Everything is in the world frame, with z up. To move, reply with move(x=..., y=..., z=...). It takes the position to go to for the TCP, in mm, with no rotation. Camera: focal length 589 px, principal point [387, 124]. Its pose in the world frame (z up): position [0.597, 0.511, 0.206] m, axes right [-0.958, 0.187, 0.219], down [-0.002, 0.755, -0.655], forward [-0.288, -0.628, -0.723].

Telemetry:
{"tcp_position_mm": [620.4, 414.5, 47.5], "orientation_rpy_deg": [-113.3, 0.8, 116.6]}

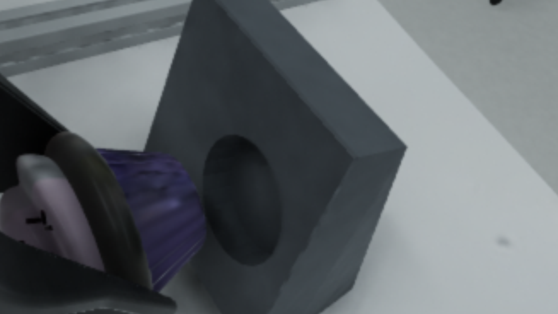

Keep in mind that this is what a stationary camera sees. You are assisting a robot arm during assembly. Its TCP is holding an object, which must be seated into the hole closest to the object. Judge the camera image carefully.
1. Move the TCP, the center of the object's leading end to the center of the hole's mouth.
move(x=604.5, y=411.8, z=42.0)
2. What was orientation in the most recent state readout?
[-113.3, 0.8, 116.6]
